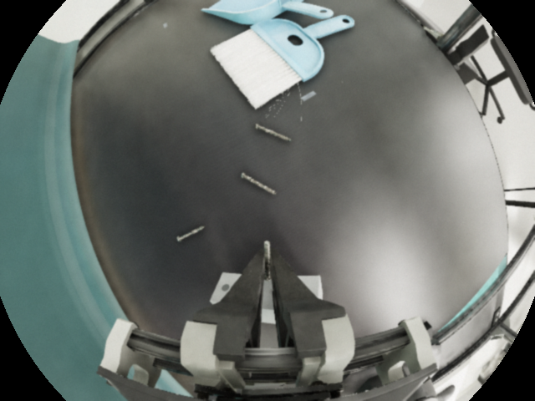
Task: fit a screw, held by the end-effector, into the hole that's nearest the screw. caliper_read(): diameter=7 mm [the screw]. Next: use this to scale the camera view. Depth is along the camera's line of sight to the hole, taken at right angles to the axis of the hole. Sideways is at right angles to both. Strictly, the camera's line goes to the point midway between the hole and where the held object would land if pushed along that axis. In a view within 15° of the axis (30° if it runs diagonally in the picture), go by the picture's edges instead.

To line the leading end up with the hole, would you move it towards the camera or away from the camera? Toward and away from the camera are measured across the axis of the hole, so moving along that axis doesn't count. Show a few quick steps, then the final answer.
Leading end at [267, 278], hole at [273, 292]
Gap along the axis ≈ 15.3 mm
Pushed straight in, it lands at [272, 288]
Its miss has a component of 4.1 px away from the camera
Scale that way ≈ 0.93 px/mm
Offset = 4.1 / 0.93 = 4.4 mm
=> Towards
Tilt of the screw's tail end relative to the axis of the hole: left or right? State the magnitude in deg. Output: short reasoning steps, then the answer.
Leading end at [267, 278]
30 mm back along its center line: [267, 255]
If it were straight, that would be at [256, 255]
The difference has a component of 10.1 px right
At about 1.41 px/mm, that's 10.1 / 1.41 = 7.2 mm
Its tail end leans asin(7.2 / 30) = 14° that way, so its leading end points left
=> 14° right
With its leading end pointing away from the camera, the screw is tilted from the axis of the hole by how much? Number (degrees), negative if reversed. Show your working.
Leading end at [267, 278]
30 mm back along its center line: [267, 255]
If it were straight, that would be at [256, 255]
The difference has a component of 3.6 px towards the camera
At about 0.99 px/mm, that's 3.6 / 0.99 = 3.6 mm
Its tail end leans asin(3.6 / 30) = 7° that way, so its leading end points away from the camera
=> 7
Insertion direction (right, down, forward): [0.28, 0.82, 0.51]
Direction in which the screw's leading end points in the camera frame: [0.01, 0.84, 0.55]
